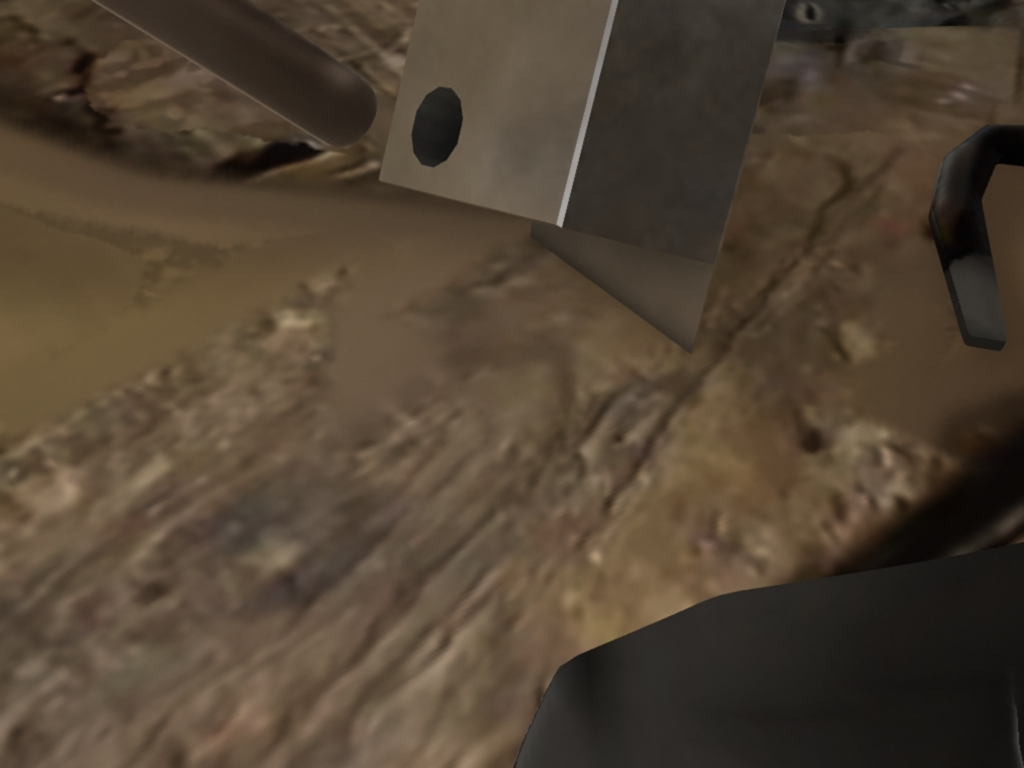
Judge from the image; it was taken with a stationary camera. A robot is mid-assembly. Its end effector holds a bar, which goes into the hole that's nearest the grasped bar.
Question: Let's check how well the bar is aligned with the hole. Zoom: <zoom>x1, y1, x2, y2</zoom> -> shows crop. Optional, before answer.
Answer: <zoom>90, 0, 560, 470</zoom>
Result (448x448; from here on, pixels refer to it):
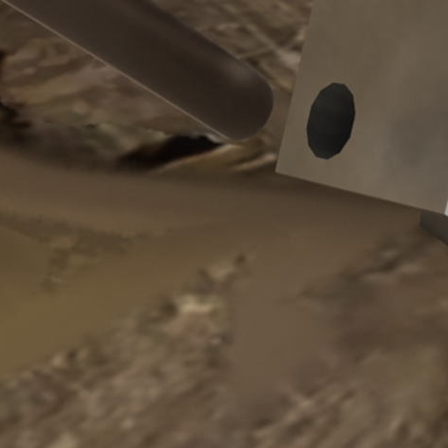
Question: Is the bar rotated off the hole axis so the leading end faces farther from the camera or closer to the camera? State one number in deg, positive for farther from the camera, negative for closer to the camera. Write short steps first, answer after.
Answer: If it were straight, the bar would be seen about 55° from end-on
It's seen about 61° from end-on
Its rear end leans 61 - 55 = 6° farther from the camera, so its leading end points closer to the camera
=> -6
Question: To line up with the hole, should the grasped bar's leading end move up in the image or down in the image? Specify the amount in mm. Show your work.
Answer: Leading end at x=262, y=117, hole at x=330, y=121
Gap along the axis ≈ 15.7 mm
Pushed straight in, it lands at x=331, y=137
Its miss has a component of 15.5 px down in the image
Scale that way ≈ 5.58 px/mm
Offset = 15.5 / 5.58 = 2.8 mm
=> up, 2.8 mm
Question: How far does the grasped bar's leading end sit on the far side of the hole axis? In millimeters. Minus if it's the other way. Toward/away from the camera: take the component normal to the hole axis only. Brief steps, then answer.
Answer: Leading end at x=262, y=117, hole at x=330, y=121
Gap along the axis ≈ 15.7 mm
Pushed straight in, it lands at x=331, y=137
Its miss has a component of 5.5 px closer to the camera
Scale that way ≈ 3.44 px/mm
Offset = 5.5 / 3.44 = 1.6 mm
=> -1.6
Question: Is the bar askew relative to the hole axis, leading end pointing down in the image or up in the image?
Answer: down
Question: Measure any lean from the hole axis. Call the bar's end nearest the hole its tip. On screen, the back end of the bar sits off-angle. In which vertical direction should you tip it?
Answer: Down
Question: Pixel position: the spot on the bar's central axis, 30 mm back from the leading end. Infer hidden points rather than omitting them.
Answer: x=114, y=26
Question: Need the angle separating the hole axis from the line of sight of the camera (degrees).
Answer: 52°
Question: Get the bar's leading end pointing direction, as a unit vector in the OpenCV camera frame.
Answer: [0.68, 0.33, 0.66]
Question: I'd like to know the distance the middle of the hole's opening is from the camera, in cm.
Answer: 21.0 cm
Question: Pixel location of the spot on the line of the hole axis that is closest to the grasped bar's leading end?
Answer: x=261, y=100
